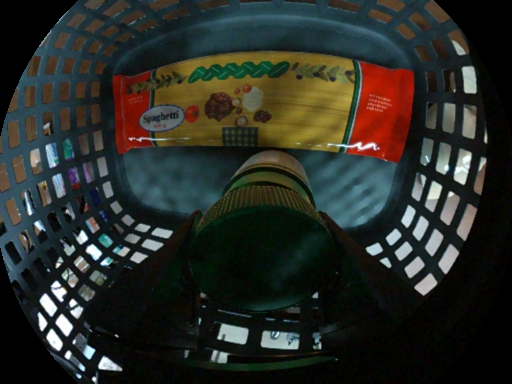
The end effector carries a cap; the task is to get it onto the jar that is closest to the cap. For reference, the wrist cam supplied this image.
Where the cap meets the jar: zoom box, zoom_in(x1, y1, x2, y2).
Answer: zoom_in(170, 150, 360, 340)
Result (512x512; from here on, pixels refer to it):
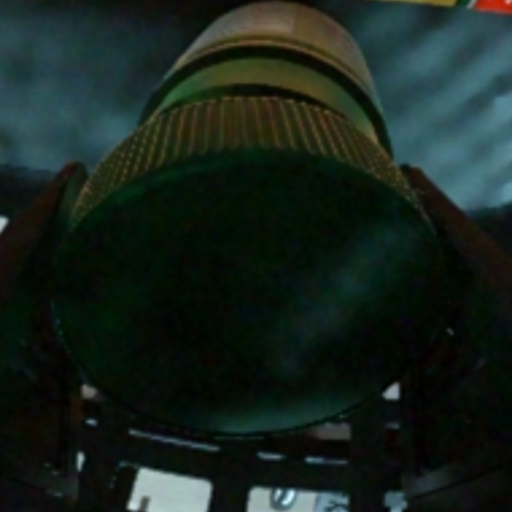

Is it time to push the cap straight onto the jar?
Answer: No. Tilt the cap's back end 10° left and 4° farther from the camera, pivoting on its leading end. Then guide it straight on.

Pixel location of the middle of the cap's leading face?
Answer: (245, 262)

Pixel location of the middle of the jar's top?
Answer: (252, 214)

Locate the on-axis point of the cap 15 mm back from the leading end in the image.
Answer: (249, 316)

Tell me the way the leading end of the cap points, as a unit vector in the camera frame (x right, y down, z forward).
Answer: [-0.02, -0.36, 0.93]

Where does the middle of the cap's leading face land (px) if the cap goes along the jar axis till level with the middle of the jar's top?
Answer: (254, 217)
